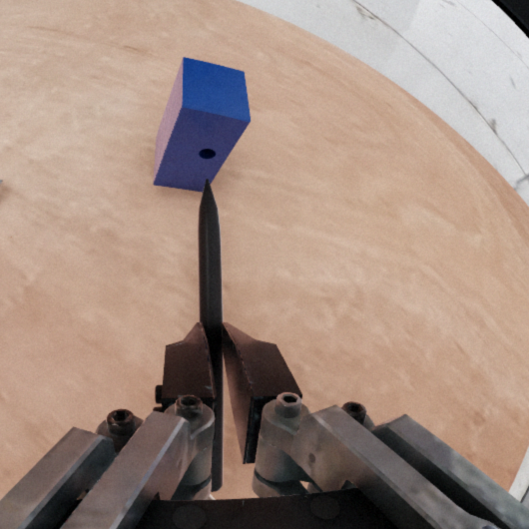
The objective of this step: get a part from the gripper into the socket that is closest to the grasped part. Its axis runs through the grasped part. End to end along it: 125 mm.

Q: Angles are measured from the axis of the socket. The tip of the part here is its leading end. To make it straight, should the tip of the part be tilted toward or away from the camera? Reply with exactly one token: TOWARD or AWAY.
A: AWAY
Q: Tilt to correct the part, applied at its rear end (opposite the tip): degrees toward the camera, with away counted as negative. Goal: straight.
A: 7°
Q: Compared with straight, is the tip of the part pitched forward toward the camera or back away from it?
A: The tip is pitched forward toward the camera.
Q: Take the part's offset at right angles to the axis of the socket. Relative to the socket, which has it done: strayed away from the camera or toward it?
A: toward
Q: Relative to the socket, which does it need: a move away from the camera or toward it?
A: away
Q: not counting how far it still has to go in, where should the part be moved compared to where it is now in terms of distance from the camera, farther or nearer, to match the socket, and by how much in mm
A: farther, 1.8 mm
